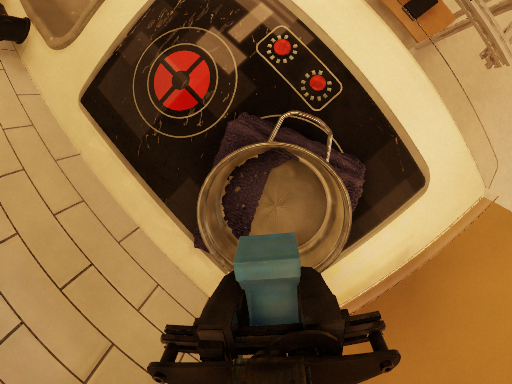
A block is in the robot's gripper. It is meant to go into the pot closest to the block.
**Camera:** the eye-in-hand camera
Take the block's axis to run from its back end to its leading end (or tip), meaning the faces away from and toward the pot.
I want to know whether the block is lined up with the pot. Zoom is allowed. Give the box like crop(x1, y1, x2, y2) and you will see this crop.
crop(160, 104, 440, 384)
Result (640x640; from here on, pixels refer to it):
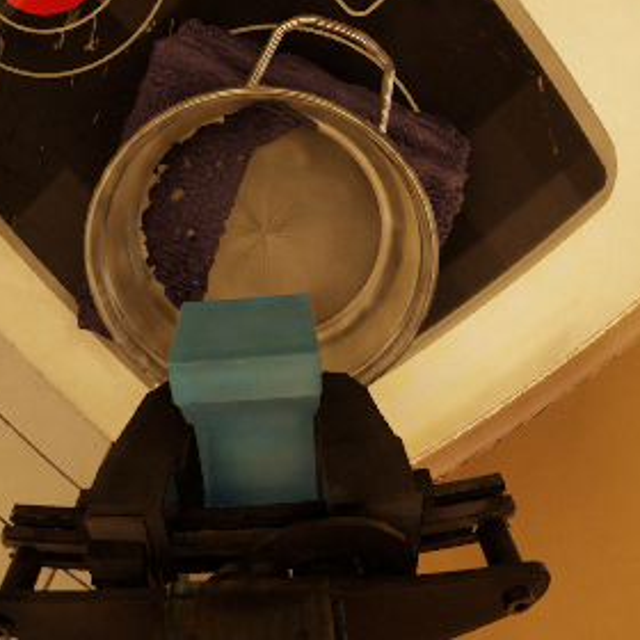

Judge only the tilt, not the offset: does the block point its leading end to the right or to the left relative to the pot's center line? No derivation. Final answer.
left

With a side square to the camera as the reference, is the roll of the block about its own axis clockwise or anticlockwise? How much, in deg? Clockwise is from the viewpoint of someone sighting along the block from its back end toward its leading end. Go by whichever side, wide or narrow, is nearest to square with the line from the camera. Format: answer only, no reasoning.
anticlockwise, 4 deg

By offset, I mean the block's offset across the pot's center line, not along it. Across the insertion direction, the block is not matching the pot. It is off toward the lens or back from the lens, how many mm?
Back from the lens, 26 mm.

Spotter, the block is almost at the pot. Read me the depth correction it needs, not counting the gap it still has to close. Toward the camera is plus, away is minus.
+26 mm

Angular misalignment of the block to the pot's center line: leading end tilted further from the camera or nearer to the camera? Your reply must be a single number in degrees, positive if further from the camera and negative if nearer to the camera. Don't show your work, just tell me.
1

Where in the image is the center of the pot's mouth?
[257, 271]

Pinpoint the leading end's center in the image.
[255, 407]

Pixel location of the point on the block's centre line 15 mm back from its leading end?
[255, 444]

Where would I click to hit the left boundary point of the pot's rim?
[89, 246]

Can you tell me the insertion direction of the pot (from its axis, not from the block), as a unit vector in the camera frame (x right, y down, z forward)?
[0.13, -0.28, 0.95]

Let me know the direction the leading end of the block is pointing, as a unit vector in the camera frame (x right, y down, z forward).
[0.05, -0.27, 0.96]

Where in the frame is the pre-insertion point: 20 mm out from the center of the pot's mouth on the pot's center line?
[252, 304]

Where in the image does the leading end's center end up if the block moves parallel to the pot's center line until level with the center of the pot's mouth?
[262, 356]
